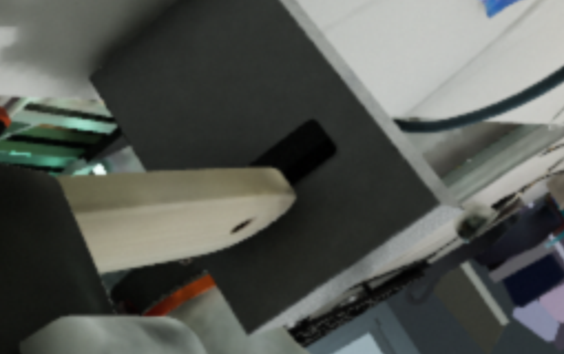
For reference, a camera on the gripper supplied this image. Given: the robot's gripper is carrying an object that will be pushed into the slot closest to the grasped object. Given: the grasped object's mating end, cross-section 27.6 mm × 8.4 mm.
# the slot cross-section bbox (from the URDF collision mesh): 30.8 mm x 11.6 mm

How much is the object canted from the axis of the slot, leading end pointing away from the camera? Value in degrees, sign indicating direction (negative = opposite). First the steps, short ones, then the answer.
If it were straight, the object would be seen about 19° from end-on
It's seen about 24° from end-on
Its back end leans 24 - 19 = 5° further from the camera, so its leading end points nearer to the camera
Answer: -5
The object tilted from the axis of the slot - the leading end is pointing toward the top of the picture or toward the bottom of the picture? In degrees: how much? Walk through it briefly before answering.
Leading end at (266, 208)
50 mm back along its center line: (171, 216)
If it were straight, that would be at (188, 200)
The difference has a component of 18.7 px toward the bottom of the picture
At about 4.79 px/mm, that's 18.7 / 4.79 = 3.9 mm
Its back end leans asin(3.9 / 50) = 4° that way, so its leading end points toward the top of the picture
Answer: 4 deg up
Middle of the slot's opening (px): (279, 167)
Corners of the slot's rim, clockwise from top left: (223, 183), (313, 115), (339, 150), (247, 219)
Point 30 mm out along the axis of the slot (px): (240, 158)
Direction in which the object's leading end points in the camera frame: [0.56, 0.09, 0.82]
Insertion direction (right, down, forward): [0.49, 0.16, 0.86]
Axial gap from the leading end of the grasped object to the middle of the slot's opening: 2.5 mm
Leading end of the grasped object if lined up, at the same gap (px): (276, 167)
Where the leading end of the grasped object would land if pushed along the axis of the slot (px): (269, 208)
